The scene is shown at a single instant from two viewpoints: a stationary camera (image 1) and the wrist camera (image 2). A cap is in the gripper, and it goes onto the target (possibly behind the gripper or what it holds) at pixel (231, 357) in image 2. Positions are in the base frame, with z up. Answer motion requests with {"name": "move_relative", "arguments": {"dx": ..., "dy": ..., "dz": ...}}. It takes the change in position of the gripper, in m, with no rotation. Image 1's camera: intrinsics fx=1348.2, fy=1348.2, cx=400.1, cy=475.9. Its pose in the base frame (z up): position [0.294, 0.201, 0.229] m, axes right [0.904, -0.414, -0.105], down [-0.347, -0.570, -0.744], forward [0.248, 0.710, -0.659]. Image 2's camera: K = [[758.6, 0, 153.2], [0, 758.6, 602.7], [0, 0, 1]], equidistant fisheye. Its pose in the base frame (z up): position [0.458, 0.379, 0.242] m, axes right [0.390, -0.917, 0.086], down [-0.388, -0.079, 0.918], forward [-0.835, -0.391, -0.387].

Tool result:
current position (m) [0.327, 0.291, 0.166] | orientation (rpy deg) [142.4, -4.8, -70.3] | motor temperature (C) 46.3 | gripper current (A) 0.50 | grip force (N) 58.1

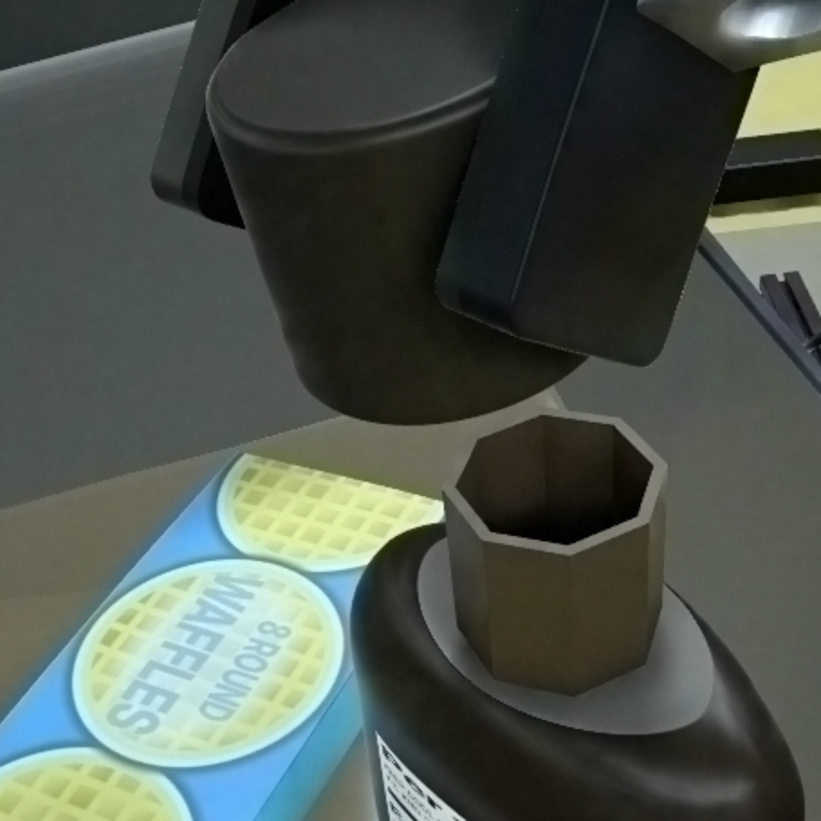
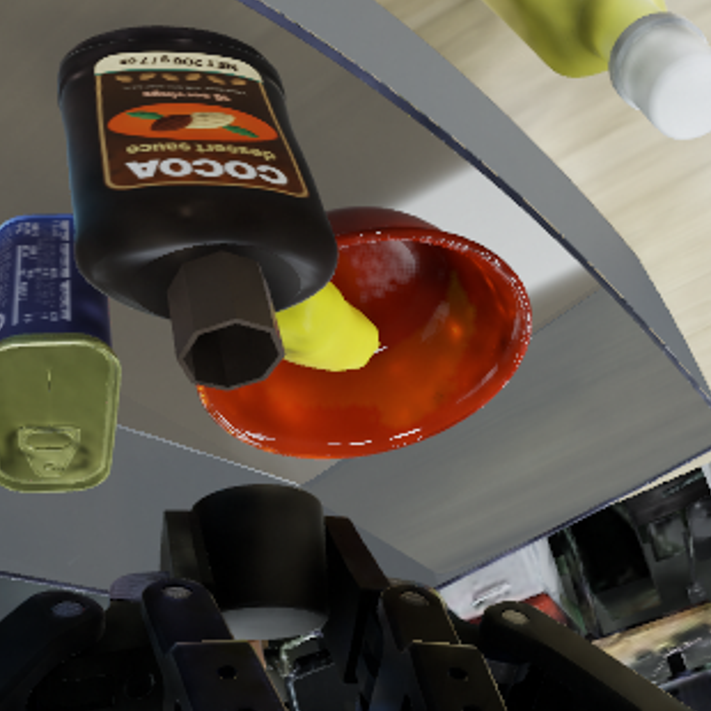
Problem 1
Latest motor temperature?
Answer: 46.3 C
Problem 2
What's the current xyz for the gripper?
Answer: [0.327, 0.291, 0.166]
